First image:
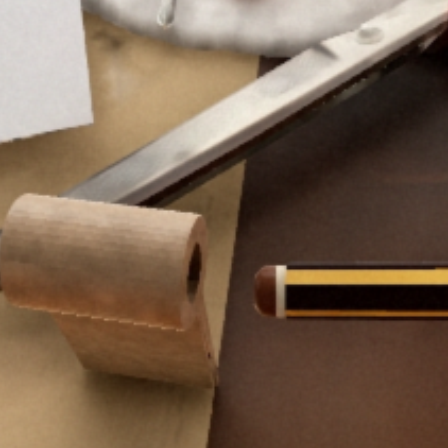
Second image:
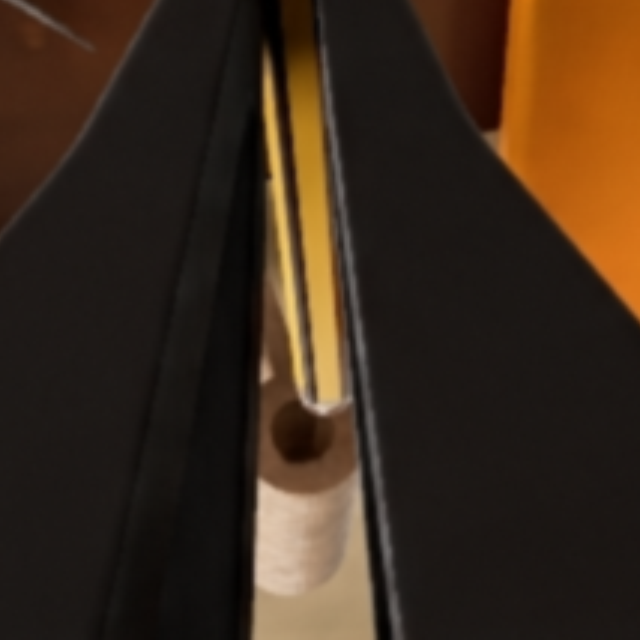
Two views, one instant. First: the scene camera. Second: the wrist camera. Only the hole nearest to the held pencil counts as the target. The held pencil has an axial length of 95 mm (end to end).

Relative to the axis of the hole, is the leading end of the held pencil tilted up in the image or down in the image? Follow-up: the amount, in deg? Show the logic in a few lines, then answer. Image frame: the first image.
Leading end at x=255, y=291
20 mm back along its center line: x=414, y=291
If it were straight, that would be at x=413, y=312
The difference has a component of 21.2 px up in the image
At about 8.05 px/mm, that's 21.2 / 8.05 = 2.6 mm
Its tail end leans asin(2.6 / 20) = 7° that way, so its leading end points down in the image
Answer: 7° down
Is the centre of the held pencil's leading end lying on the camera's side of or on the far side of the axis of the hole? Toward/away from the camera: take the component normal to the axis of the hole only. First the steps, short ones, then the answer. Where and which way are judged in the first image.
The first image: leading end at x=255, y=291, hole at x=194, y=273
The second image: leading end at x=326, y=392, hole at x=302, y=429
Let g be the gap along the axis, d the offset away from the first image's camera, and s the offset downward in the first image
s ≈ 1.3 mm
In the first image it looks 8.1 mm out along the axis: 0.98 g + 0.21 d = 8.1
In the second image it looks 2.2 mm across the axis (right is positive): -0.8 d + 0.6 s = 2.2
Solving: g = 8.6 mm, d = -1.8 mm
Answer: Camera's side
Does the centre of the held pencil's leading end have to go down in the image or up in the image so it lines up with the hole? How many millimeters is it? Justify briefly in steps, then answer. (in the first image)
Leading end at x=255, y=291, hole at x=194, y=273
Gap along the axis ≈ 8.6 mm
Pushed straight in, it lands at x=190, y=282
Its miss has a component of 9.6 px down in the image
Scale that way ≈ 7.59 px/mm
Offset = 9.6 / 7.59 = 1.3 mm
Answer: 1.3 mm up
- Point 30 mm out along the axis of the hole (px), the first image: x=425, y=304
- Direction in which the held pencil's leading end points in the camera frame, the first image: [-0.99, -0.01, 0.16]
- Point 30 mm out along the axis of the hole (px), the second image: x=322, y=278
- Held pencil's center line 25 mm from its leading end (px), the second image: x=316, y=275
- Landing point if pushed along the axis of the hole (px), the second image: x=320, y=432
